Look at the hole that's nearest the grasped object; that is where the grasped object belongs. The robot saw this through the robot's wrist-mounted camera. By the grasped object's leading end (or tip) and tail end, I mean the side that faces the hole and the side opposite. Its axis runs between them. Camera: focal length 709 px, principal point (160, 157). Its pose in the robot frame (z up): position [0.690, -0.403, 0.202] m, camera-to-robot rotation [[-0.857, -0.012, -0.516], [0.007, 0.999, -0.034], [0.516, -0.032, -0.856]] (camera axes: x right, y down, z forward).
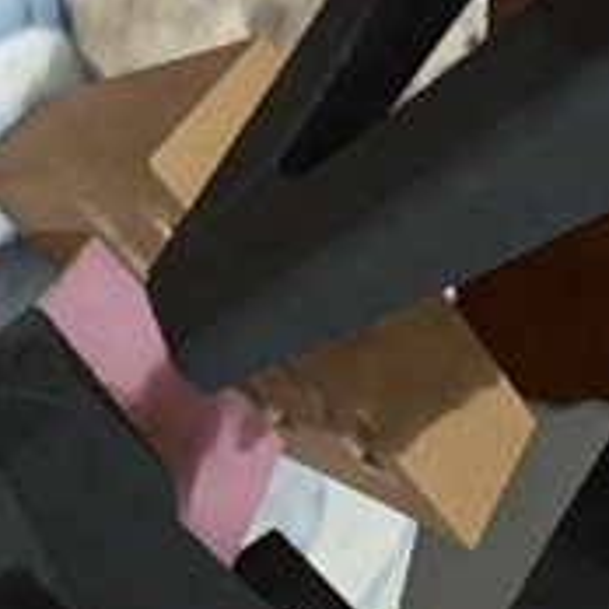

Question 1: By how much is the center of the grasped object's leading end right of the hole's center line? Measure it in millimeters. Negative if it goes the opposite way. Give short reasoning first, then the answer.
Leading end at (190, 343), hole at (198, 330)
Gap along the axis ≈ 3.1 mm
Pushed straight in, it lands at (198, 332)
Its miss has a component of 1.5 px right
Scale that way ≈ 4.47 px/mm
Offset = 1.5 / 4.47 = 0.3 mm
Answer: 0.3
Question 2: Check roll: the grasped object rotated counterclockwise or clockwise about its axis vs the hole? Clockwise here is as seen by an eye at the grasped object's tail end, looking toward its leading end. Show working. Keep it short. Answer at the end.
Across its leading end, its midline runs from (92, 237) to (279, 439)
Matched to the hole, that would run from (100, 235) to (270, 438)
So it's rolled about 5° counterclockwise
Answer: counterclockwise
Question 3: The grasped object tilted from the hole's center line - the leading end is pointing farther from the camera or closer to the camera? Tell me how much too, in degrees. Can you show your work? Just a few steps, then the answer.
If it were straight, the grasped object would be seen about 77° from end-on
It's seen about 63° from end-on
Its tail end leans 77 - 63 = 14° closer to the camera, so its leading end points farther from the camera
Answer: 14° farther
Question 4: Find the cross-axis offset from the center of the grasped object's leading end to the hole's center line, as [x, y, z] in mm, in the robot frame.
[0.8, -0.8, 1.1]
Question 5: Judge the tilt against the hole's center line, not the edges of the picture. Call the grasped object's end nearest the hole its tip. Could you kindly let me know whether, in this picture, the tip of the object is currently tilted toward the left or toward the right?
The tip is tilted toward the left.
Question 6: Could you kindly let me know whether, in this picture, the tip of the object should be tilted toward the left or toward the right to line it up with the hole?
The tip should be tilted toward the right.
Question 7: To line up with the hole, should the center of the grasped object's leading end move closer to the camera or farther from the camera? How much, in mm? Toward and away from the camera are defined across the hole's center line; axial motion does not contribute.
Unclear from this view: somewhere between 11.0 mm closer and 2.0 mm farther. I'd look again from closer, or from another side.
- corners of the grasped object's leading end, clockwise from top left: (87, 239), (96, 236), (285, 439), (274, 438)
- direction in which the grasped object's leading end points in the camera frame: [0.48, -0.62, 0.61]
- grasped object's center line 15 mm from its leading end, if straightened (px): (149, 397)
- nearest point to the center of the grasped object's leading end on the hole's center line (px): (190, 341)
